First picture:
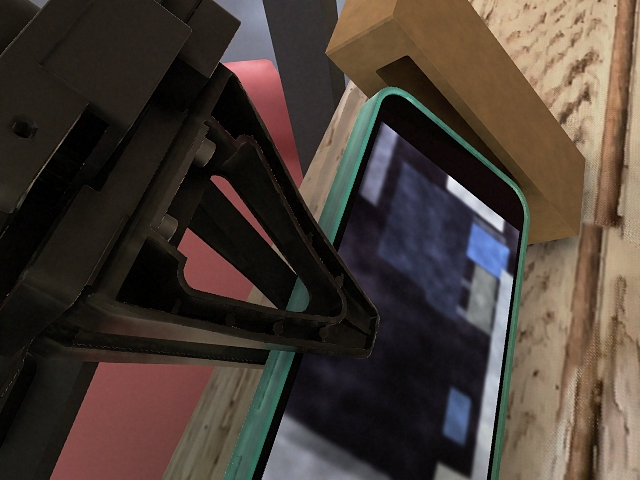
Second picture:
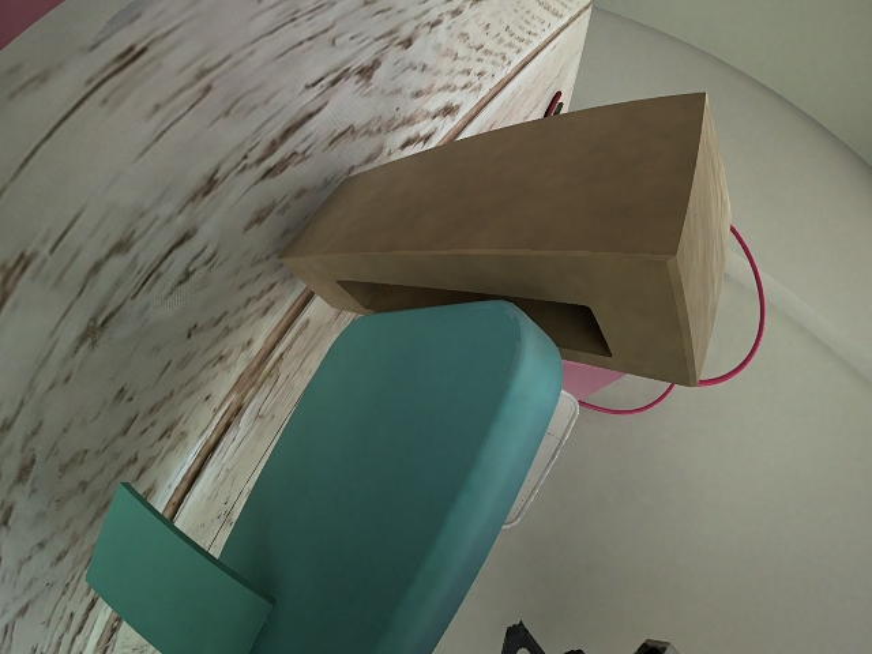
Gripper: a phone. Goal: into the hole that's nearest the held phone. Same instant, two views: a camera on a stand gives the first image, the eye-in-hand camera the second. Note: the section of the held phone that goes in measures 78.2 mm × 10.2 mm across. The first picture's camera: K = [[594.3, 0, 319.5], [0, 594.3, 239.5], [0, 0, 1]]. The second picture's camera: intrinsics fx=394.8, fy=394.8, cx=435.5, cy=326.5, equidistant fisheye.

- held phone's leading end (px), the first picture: [454, 144]
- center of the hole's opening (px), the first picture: [457, 137]
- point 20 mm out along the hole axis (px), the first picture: [448, 179]
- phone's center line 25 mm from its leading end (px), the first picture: [442, 194]
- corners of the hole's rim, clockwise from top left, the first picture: [374, 71], [407, 54], [530, 195], [497, 203]
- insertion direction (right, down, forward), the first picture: [0.28, -0.83, 0.48]
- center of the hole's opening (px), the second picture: [434, 307]
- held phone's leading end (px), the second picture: [427, 320]
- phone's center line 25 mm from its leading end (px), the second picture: [373, 420]
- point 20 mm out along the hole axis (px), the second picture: [386, 380]
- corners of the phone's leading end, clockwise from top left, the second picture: [355, 314], [516, 294], [552, 330], [382, 333]
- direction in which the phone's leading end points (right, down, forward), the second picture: [0.44, -0.84, 0.32]
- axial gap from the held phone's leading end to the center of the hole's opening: 3.9 mm
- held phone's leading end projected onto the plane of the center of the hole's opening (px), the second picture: [436, 306]
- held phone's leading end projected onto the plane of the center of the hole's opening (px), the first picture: [455, 136]
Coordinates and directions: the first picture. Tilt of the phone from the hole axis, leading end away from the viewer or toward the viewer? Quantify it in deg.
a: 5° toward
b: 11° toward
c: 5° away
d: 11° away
c
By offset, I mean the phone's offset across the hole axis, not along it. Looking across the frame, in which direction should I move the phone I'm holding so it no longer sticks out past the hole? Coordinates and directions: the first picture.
To the right.
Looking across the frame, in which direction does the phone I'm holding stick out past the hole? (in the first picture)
To the left.
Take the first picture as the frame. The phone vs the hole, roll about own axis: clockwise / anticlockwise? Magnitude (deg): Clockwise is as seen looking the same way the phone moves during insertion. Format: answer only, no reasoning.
11° anticlockwise
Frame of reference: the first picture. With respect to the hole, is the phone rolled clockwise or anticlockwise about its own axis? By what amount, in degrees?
11° anticlockwise
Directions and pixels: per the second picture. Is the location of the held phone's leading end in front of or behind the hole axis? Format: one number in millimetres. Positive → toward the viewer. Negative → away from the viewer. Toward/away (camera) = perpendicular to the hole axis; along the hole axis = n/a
0.8
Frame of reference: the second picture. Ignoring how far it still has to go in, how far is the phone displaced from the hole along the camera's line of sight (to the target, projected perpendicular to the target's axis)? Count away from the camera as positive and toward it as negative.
-0.8 mm
